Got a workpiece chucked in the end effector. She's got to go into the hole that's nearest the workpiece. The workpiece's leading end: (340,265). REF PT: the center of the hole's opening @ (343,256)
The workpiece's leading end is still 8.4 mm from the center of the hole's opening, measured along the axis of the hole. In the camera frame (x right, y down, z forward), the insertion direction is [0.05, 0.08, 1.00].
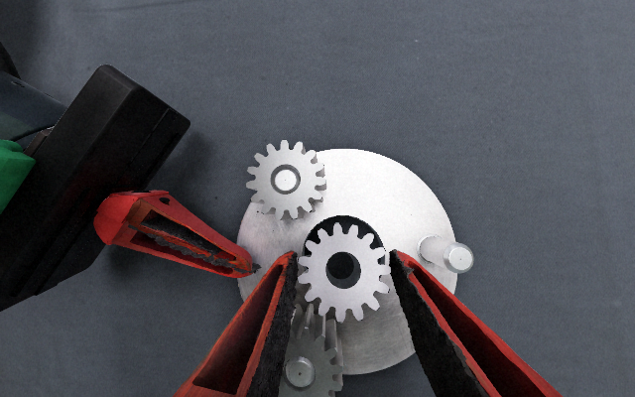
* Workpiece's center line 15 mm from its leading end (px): (342,267)
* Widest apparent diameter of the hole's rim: 84 px
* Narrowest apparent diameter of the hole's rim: 80 px
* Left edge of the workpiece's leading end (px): (303,264)
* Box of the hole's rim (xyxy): [302, 215, 384, 298]
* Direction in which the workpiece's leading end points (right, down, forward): [0.07, 0.26, 0.96]
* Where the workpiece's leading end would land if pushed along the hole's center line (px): (339,261)
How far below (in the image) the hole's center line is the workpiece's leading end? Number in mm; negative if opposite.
+3
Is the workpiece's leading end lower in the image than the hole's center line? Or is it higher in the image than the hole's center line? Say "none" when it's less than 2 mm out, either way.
Lower
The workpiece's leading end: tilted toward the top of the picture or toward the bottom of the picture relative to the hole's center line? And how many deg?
10° down
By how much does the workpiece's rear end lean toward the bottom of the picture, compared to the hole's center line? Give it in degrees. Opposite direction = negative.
-10
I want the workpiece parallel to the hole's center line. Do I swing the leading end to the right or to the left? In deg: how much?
1° left
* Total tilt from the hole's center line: 10°
